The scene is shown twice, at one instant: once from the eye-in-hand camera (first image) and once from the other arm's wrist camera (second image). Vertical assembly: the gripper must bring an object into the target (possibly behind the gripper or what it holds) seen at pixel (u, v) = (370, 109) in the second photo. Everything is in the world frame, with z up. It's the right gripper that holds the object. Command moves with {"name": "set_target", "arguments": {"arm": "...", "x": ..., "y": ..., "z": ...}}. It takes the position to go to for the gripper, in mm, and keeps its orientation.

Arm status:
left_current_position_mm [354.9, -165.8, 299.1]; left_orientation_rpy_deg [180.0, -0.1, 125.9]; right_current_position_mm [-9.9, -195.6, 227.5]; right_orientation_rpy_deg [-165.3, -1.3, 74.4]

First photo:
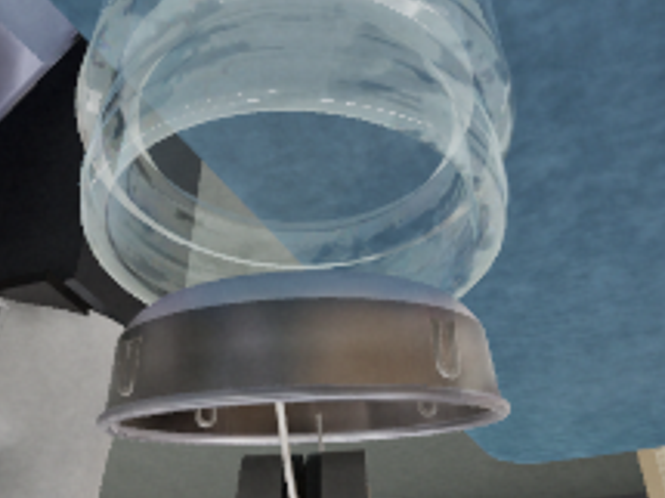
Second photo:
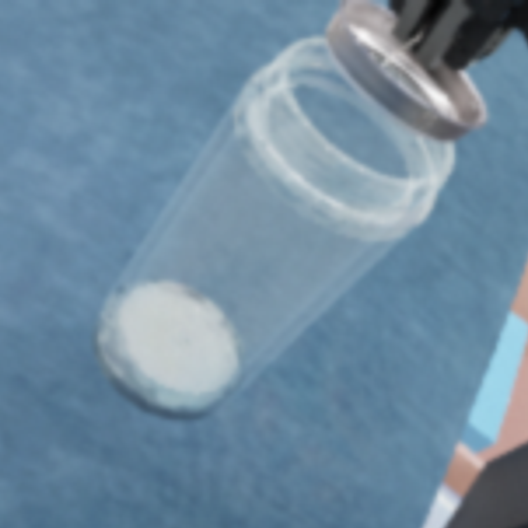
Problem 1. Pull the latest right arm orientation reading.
[-165.3, -1.3, 74.4]
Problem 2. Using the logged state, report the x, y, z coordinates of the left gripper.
[354.9, -165.8, 299.1]
